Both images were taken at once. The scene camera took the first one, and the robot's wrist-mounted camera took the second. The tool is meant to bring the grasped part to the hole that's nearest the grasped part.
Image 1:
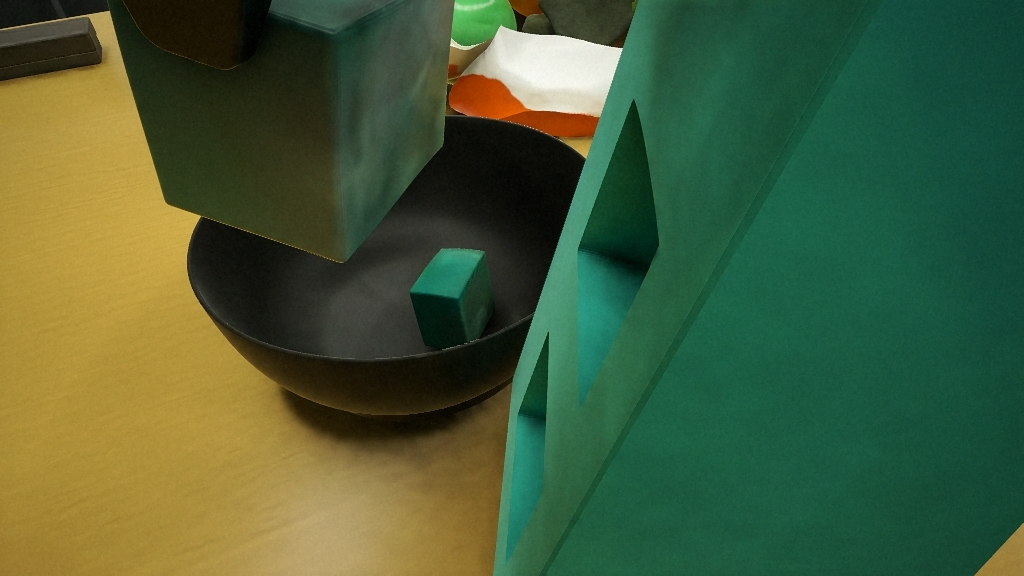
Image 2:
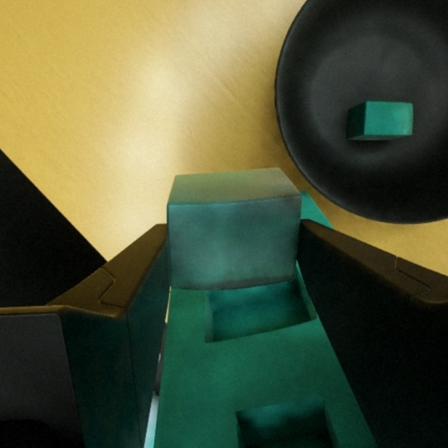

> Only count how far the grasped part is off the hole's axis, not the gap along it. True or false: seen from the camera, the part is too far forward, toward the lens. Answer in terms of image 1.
True

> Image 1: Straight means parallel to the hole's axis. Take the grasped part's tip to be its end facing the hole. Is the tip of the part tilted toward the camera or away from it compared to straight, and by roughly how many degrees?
Toward the camera, 11°

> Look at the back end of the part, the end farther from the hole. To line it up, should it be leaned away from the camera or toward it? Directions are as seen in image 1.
Toward it

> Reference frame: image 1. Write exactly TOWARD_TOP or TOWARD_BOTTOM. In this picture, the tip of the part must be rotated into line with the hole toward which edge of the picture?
TOWARD_TOP

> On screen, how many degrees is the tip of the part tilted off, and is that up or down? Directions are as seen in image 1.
4°, down

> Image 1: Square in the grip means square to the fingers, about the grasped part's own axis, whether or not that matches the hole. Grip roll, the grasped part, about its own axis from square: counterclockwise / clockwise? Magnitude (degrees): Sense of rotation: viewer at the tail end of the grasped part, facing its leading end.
Clockwise, 1°

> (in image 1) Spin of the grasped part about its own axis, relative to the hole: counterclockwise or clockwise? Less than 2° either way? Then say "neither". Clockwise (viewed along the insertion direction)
neither

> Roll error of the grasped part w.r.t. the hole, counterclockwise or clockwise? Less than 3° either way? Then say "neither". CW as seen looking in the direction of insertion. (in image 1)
neither
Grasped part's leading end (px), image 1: (413, 106)
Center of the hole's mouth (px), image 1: (607, 247)
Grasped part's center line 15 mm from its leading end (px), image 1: (315, 78)
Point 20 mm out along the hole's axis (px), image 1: (495, 223)
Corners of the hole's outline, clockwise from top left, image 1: (636, 86), (660, 244), (576, 420), (577, 249)
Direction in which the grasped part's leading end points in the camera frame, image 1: [0.95, 0.30, -0.10]
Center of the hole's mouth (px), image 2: (254, 300)
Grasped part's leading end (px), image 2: (229, 263)
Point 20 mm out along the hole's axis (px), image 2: (246, 262)
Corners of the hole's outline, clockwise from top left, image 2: (203, 283), (295, 264), (321, 321), (205, 344)
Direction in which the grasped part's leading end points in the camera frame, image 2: [0.04, 0.95, 0.31]
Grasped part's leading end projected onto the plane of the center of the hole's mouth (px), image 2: (248, 339)
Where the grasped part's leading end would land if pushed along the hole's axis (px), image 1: (653, 162)

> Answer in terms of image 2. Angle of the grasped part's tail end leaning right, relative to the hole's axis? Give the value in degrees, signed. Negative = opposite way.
12

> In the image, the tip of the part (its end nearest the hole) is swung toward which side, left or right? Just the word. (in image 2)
left
